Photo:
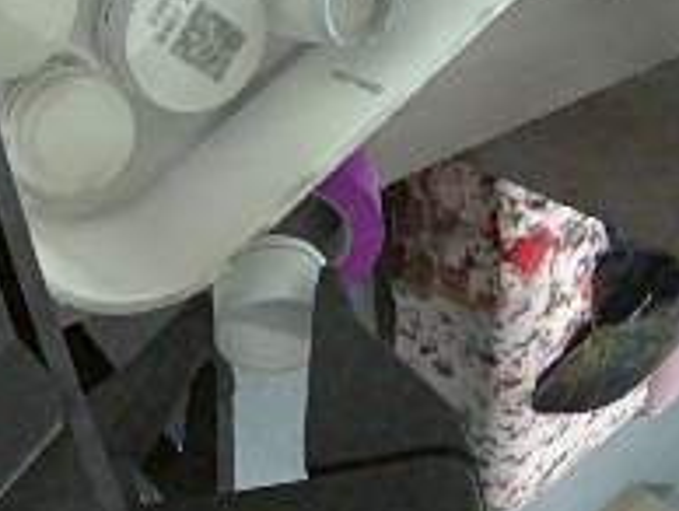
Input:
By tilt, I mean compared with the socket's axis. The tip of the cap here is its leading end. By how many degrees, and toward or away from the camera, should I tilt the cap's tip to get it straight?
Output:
5 degrees, away from the camera.
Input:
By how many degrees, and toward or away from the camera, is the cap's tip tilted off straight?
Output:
5 degrees, toward the camera.
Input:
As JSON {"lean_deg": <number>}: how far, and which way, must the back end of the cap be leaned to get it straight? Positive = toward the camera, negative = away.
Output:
{"lean_deg": 5}
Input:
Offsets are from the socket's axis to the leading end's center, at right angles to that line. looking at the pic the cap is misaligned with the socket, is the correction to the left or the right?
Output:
to the right
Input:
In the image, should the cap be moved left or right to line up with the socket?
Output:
Right
